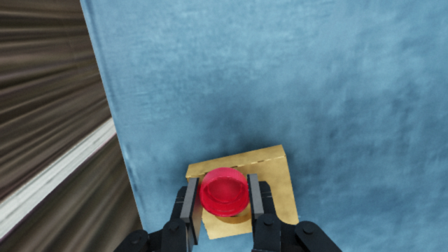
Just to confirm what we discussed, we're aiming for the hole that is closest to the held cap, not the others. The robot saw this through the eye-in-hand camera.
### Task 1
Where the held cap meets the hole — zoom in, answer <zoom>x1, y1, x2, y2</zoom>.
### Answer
<zoom>160, 92, 320, 252</zoom>
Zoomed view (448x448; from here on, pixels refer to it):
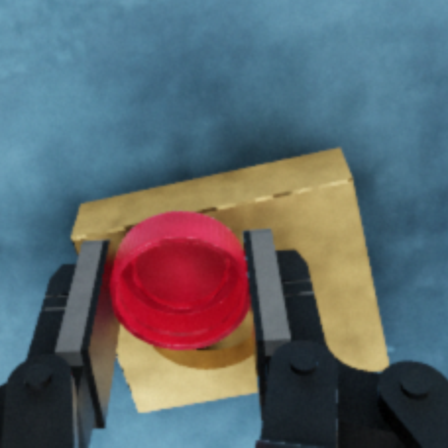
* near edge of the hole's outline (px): (207, 263)
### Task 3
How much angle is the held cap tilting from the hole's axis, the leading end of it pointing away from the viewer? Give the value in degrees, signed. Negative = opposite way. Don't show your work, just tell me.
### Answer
-1
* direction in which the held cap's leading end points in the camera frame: [0.01, -0.40, 0.91]
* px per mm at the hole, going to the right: 3.7
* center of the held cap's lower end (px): (180, 263)
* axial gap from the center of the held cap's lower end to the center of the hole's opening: 7 mm
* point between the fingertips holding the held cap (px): (180, 281)
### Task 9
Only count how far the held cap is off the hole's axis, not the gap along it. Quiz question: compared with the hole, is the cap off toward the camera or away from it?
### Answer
Toward it
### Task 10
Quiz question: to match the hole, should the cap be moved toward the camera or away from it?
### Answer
Away from it
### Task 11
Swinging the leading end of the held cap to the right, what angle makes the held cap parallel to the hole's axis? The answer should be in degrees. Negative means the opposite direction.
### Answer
1
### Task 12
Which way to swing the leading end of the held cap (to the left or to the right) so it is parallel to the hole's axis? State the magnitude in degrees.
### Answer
1 degree right
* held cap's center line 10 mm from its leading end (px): (180, 290)
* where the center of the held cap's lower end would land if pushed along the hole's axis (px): (181, 245)
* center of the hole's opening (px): (206, 318)
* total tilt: 1 degree
